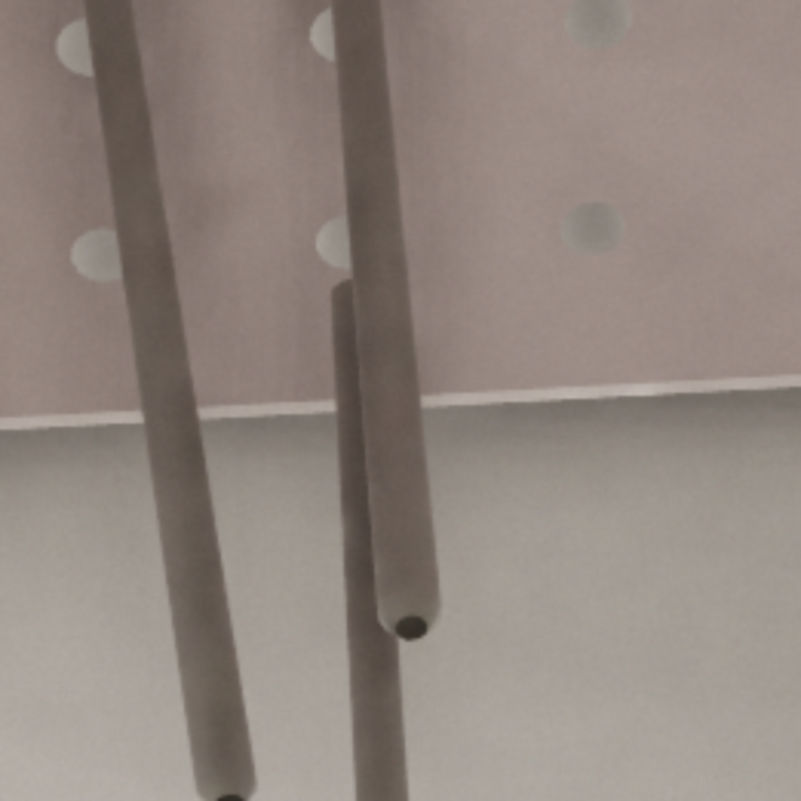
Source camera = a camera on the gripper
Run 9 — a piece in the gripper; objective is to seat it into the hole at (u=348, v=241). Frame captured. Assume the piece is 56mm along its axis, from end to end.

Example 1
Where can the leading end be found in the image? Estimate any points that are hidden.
(352,287)
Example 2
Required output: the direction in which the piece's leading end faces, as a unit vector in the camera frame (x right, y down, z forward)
[-0.03, -0.59, 0.81]
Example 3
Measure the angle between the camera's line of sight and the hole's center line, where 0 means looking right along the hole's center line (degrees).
34 degrees
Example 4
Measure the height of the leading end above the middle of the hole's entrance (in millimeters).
8.7 mm
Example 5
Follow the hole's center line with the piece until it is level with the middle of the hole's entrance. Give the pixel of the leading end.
(342,163)
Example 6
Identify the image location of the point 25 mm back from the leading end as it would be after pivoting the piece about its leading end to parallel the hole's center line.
(387,732)
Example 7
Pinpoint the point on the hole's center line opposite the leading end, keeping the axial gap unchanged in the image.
(358,367)
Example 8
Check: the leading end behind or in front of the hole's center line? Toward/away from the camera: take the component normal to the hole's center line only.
in front
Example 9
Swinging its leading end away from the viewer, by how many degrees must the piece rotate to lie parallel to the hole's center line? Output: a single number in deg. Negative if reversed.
3
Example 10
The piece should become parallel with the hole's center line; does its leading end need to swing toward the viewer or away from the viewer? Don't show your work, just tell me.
away
